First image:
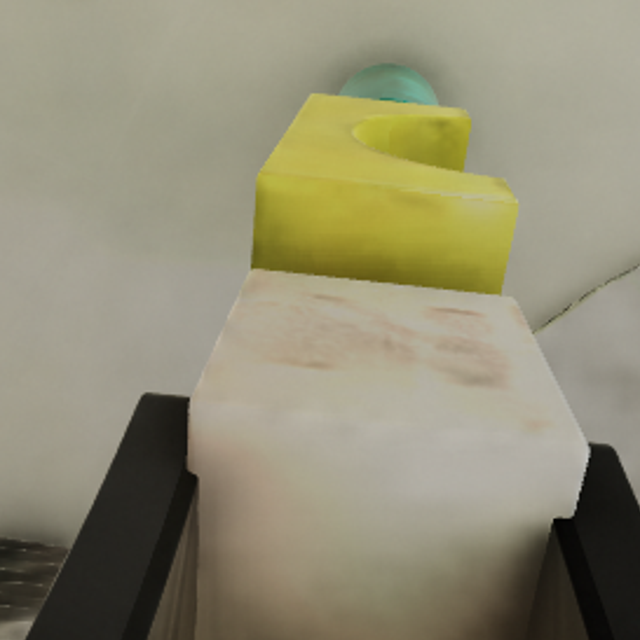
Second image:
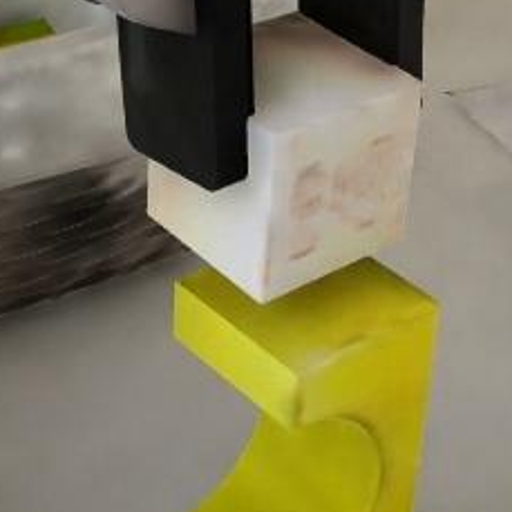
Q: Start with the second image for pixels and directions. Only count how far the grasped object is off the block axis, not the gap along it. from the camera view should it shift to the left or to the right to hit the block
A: to the right
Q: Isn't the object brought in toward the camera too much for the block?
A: No
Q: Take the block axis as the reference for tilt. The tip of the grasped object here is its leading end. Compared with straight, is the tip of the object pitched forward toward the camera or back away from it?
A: The tip is pitched back away from the camera.
